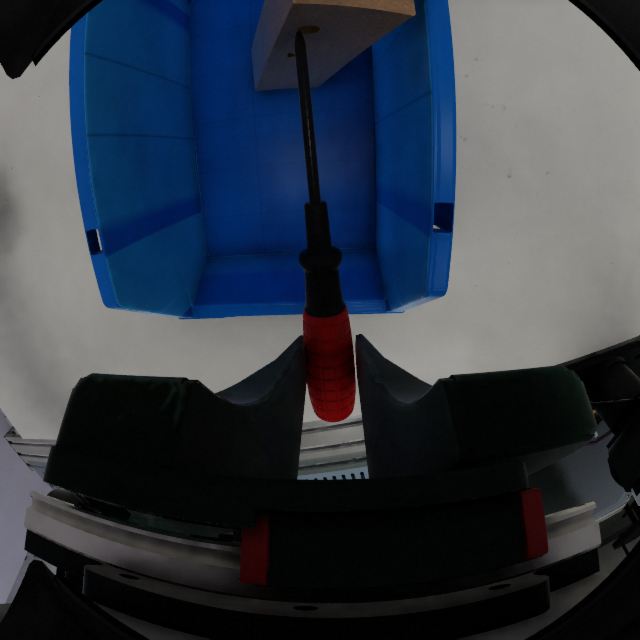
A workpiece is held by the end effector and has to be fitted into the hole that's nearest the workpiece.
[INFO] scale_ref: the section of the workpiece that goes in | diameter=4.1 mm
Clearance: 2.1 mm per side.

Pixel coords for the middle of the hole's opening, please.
(308, 29)

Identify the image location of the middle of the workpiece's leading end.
(298, 31)

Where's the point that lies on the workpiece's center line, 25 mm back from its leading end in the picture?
(304, 94)

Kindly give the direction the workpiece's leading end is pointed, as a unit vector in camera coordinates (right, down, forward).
[-0.09, -0.87, -0.48]

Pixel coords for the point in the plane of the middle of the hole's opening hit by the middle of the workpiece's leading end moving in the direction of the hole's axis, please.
(298, 26)

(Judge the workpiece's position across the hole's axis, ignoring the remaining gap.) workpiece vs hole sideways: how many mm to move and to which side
3 mm, right

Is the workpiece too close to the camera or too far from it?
Too close

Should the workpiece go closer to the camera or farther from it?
Farther

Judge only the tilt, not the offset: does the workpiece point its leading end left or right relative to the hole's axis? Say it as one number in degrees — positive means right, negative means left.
0

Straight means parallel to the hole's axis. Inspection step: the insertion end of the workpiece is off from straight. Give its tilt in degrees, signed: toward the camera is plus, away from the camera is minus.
2°

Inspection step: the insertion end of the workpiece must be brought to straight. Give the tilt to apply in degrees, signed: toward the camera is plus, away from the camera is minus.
-2°

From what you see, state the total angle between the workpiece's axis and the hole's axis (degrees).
2
